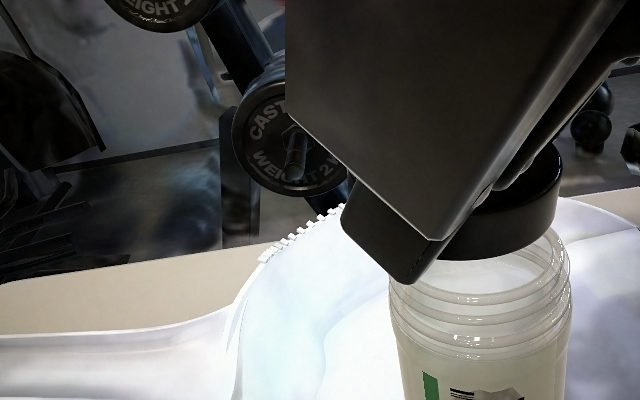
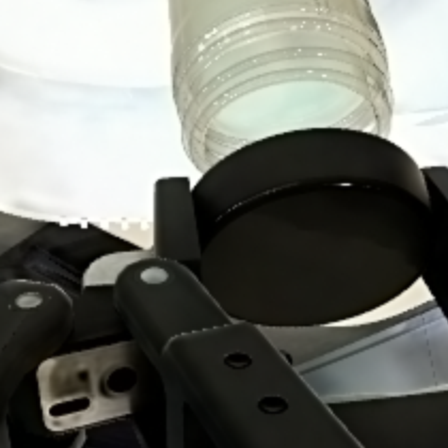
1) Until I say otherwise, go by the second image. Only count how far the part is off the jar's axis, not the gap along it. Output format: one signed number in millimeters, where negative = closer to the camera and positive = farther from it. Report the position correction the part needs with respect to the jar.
-6
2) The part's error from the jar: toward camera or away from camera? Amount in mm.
Away from camera, 6 mm.
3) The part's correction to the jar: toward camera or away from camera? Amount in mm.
Toward camera, 6 mm.
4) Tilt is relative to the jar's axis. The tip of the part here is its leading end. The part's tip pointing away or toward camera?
away
